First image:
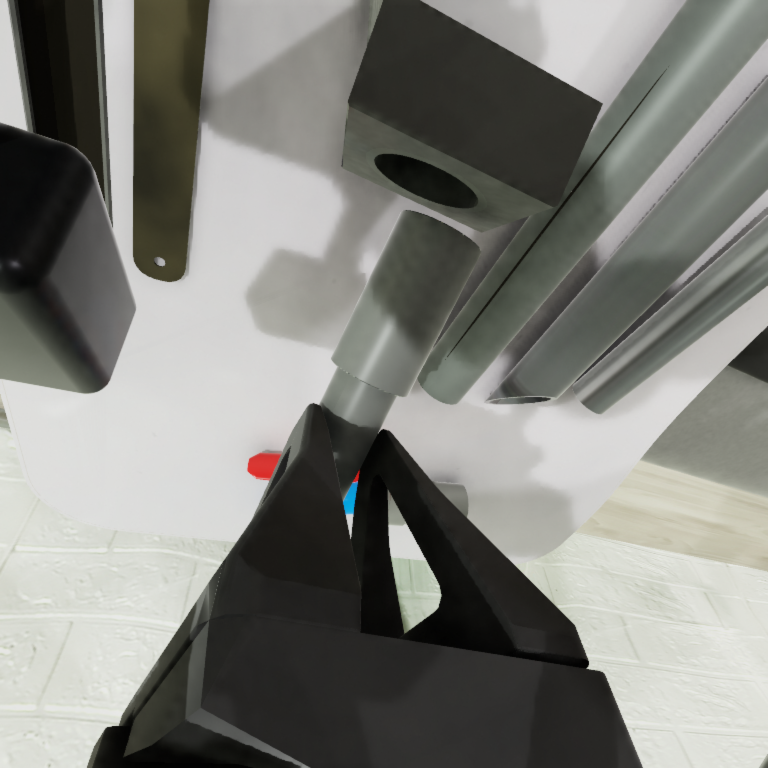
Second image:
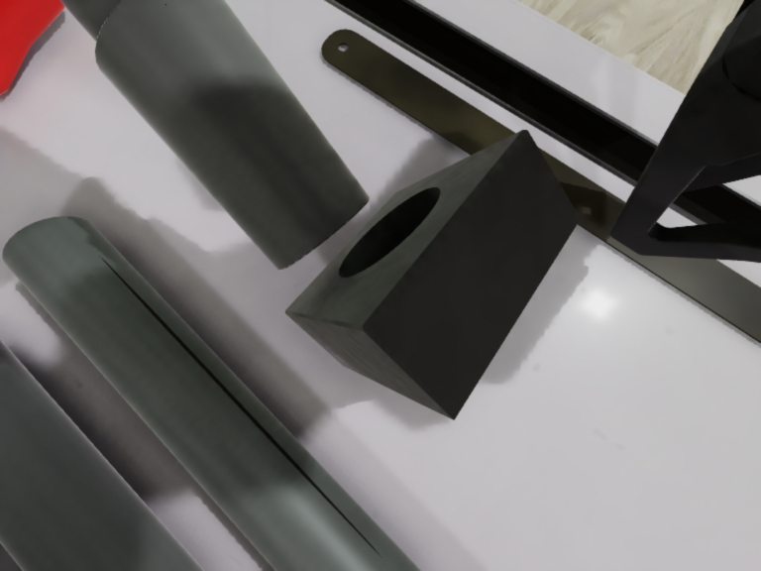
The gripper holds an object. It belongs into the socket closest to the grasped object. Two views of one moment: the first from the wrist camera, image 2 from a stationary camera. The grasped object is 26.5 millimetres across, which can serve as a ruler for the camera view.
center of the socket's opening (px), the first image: (426, 183)
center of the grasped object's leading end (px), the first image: (441, 233)
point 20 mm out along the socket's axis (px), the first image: (398, 253)
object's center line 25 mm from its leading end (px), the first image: (402, 310)
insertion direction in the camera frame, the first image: [0.37, -0.91, -0.16]
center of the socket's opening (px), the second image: (386, 231)
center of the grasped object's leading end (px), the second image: (324, 233)
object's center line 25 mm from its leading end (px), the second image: (247, 139)
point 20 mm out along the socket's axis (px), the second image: (328, 163)
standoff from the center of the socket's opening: 9 mm
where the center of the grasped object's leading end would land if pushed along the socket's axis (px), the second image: (351, 262)
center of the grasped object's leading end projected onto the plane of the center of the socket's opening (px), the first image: (453, 202)

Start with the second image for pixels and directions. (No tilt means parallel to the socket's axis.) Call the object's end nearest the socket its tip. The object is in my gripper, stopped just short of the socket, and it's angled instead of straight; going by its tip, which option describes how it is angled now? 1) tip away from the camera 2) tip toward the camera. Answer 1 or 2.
2

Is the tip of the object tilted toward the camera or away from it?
toward
